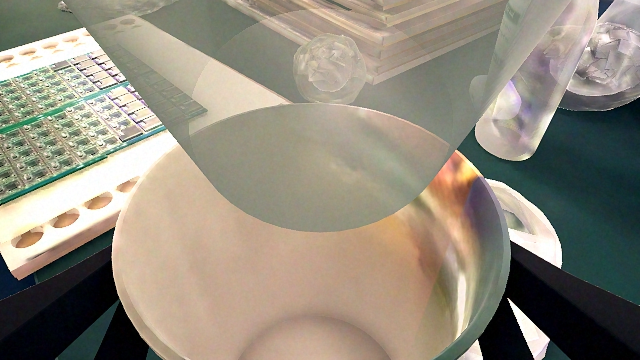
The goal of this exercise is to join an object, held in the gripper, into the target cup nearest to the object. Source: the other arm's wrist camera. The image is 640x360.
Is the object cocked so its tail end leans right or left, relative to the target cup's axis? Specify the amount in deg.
left, 0.7°
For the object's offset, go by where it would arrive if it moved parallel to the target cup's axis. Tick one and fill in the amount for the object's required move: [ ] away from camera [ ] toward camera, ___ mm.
Toward camera, 3.2 mm
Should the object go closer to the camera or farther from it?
Closer
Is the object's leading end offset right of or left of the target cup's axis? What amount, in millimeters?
right, 1.8 mm
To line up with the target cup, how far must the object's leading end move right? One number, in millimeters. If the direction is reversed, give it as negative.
-1.8
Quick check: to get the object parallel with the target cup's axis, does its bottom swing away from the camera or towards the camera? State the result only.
towards
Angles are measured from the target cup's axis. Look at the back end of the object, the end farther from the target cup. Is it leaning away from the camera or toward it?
Toward it
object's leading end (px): x=320, y=106
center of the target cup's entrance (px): x=312, y=204
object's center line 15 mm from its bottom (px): x=319, y=54
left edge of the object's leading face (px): x=188, y=108
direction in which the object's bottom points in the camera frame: [0.01, 0.41, 0.91]
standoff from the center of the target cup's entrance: 24.6 mm
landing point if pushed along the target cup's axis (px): x=320, y=195
